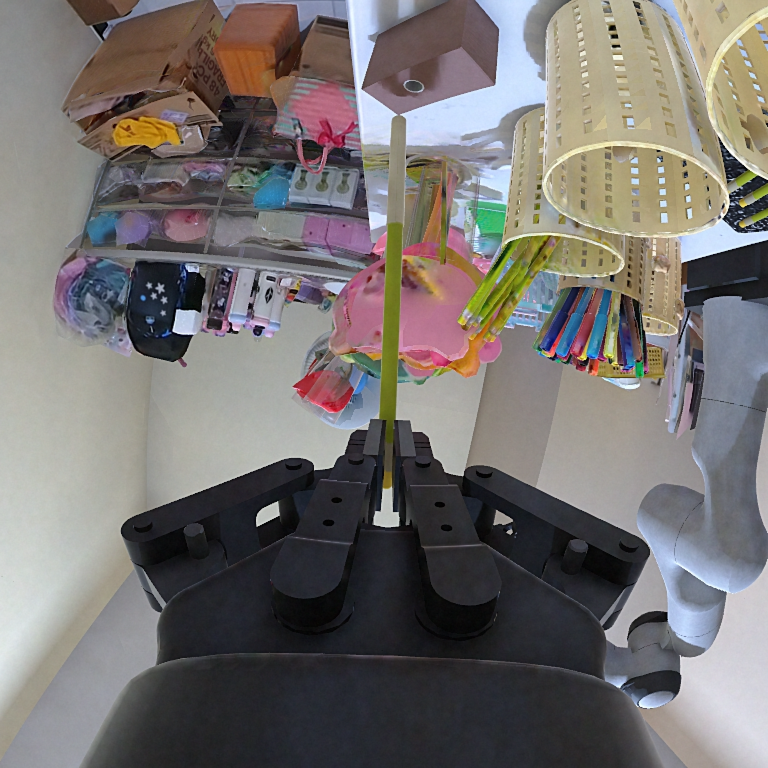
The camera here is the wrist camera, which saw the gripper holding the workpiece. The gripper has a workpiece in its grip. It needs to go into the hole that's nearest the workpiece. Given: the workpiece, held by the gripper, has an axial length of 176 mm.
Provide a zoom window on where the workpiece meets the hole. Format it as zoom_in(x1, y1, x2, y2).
zoom_in(350, 70, 470, 190)
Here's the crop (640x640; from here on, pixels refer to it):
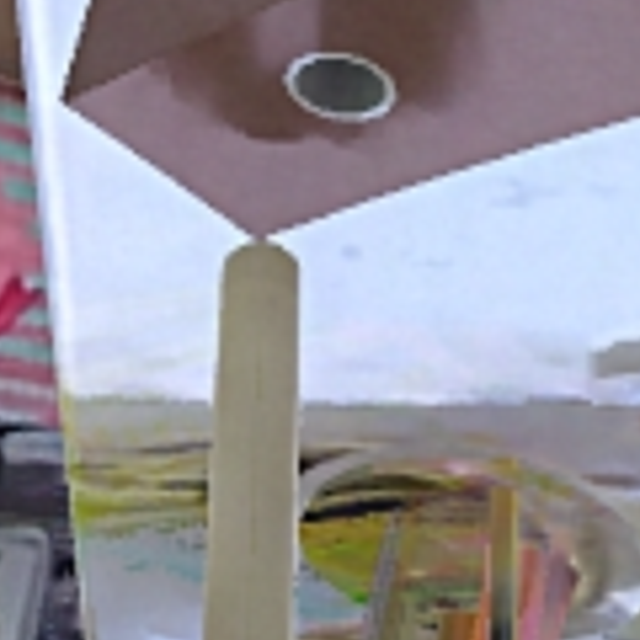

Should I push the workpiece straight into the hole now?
Not yet. Tilt the workpiece's rear end 7° to the left and 5° away from the viewer, pivoting on its leading end. Shift the workpiece 3.7 mm to the right and 6.4 mm toward the viewer. Then guide it straight in.

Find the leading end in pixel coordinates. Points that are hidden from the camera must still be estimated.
x=261, y=256

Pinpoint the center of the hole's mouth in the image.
x=340, y=86

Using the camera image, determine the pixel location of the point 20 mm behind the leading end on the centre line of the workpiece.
x=256, y=416

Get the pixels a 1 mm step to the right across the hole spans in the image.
10.6

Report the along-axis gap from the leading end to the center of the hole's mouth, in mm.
18.8

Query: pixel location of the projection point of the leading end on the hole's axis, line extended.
x=309, y=227

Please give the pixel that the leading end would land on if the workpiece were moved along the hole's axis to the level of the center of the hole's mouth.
x=293, y=117
